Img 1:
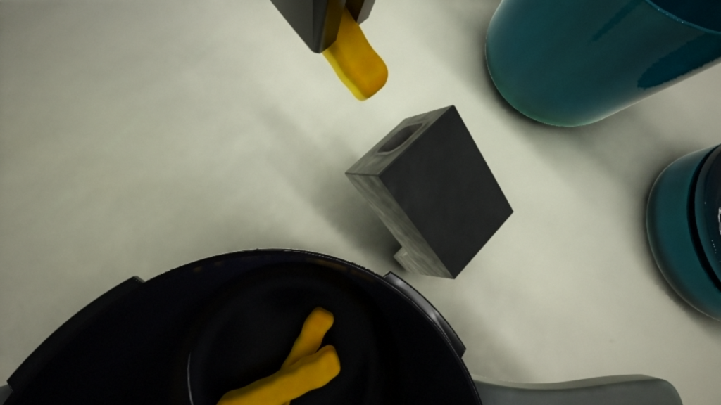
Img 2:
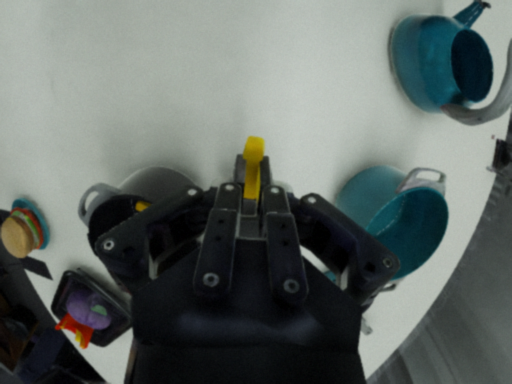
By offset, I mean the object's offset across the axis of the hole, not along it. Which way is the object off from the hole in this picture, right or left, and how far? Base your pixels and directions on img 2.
Right, 1.8 mm

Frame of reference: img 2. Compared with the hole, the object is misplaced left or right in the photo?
Right

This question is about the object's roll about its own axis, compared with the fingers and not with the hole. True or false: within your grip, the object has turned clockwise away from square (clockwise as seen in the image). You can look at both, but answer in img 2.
True

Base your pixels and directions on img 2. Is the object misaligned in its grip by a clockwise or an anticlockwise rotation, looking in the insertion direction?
Clockwise

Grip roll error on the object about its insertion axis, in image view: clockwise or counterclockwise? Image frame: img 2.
clockwise

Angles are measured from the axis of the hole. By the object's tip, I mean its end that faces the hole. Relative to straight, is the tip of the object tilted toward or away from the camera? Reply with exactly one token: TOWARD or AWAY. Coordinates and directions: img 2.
AWAY

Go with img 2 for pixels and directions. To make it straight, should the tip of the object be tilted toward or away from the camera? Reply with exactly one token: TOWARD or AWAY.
TOWARD

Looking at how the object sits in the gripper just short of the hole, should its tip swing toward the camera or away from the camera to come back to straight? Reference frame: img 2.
Its tip should swing 2° toward the camera.

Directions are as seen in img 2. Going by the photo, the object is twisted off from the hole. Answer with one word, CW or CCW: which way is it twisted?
CW

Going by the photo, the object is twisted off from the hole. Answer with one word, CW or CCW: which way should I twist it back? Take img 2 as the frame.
CCW

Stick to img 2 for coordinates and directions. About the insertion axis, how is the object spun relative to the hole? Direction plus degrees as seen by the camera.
CW 9°
